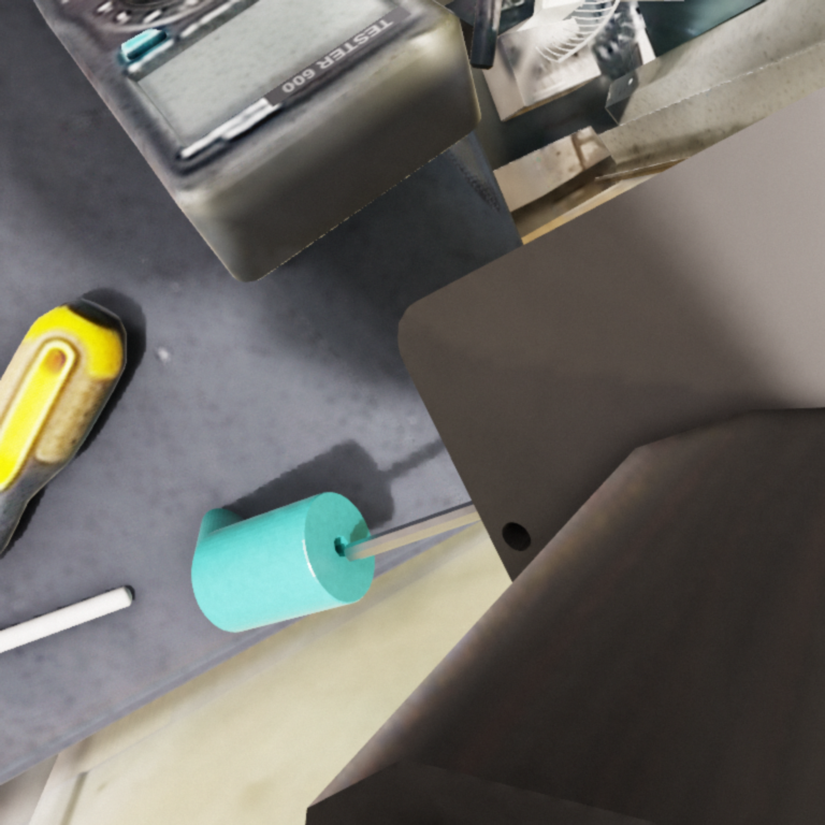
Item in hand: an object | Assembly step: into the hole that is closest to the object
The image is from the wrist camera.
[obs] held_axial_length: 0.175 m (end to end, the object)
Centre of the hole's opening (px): [341, 546]
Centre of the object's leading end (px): [347, 554]
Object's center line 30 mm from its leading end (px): [441, 521]
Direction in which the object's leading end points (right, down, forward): [-0.83, 0.36, 0.42]
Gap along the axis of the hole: 2.5 mm
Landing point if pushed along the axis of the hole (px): [340, 556]
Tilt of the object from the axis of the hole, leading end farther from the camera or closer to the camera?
Closer
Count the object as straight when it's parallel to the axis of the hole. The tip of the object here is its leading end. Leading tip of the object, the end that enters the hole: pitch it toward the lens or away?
Away
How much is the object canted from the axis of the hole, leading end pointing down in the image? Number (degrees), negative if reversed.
2
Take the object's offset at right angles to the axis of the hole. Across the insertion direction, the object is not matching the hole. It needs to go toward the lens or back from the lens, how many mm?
Back from the lens, 1.6 mm.
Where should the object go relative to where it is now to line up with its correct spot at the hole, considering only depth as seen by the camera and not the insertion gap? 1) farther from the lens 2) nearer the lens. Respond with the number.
1
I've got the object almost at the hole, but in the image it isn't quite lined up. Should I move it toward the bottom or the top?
top
